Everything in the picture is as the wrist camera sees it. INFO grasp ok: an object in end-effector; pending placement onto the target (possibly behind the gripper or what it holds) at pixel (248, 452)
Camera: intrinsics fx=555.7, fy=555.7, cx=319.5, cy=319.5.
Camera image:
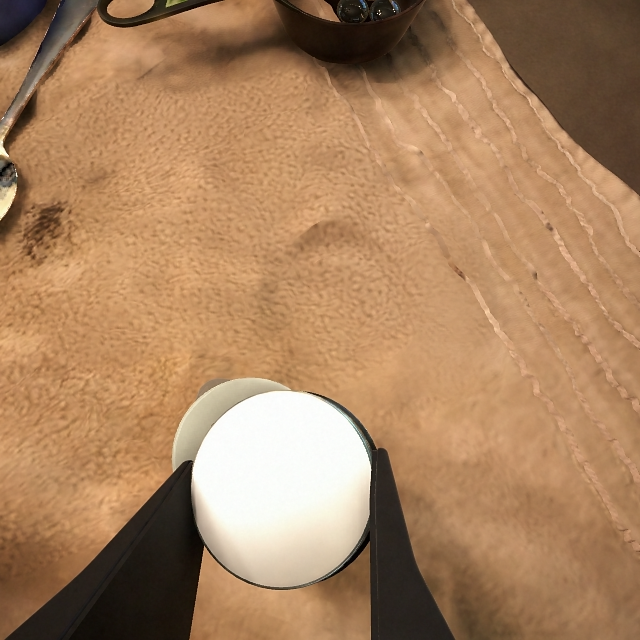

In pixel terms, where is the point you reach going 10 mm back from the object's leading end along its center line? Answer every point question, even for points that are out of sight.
(279, 485)
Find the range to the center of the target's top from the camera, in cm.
14.5 cm
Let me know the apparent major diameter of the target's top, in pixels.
158 px
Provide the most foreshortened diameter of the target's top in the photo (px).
152 px
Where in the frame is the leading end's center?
(290, 484)
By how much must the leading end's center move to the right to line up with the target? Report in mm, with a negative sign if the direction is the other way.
-10.6
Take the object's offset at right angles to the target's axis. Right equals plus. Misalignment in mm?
10.6 mm
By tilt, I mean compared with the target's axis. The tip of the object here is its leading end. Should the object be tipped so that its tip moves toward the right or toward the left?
Its tip should move toward the left.
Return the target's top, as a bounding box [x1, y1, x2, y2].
[171, 377, 324, 534]
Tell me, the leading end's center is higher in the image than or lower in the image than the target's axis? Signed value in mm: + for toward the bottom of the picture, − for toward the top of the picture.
7.8
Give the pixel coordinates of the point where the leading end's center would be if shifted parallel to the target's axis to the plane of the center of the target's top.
(290, 484)
